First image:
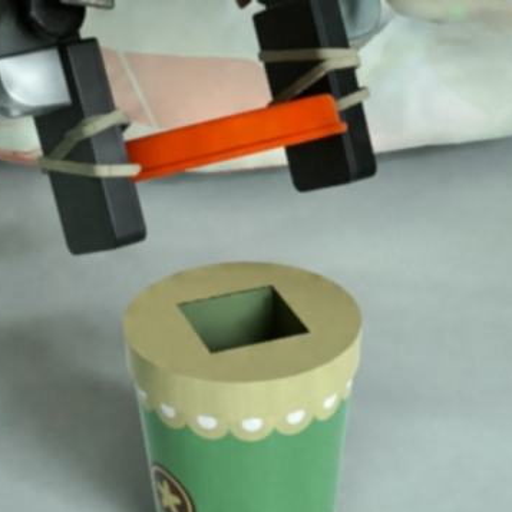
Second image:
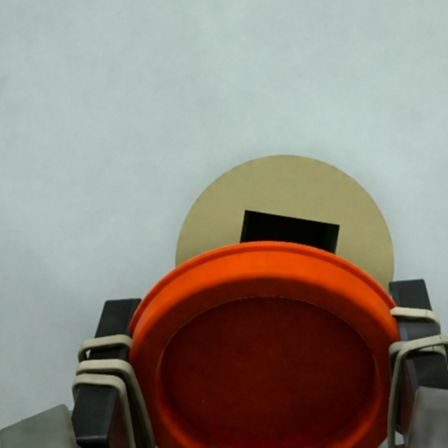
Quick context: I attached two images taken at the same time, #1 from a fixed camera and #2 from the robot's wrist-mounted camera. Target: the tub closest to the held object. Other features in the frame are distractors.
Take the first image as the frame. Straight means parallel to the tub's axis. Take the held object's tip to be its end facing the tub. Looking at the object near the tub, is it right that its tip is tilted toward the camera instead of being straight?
Yes
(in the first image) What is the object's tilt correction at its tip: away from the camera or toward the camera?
The tip needs 24° away from the camera.
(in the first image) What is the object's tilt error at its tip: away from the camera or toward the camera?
The tip is off by 24° toward the camera.
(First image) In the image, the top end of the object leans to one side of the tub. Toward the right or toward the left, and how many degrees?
Toward the left, 12°
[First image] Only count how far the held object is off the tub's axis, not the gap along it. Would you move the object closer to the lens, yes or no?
Yes
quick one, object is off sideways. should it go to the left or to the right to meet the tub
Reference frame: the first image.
to the right
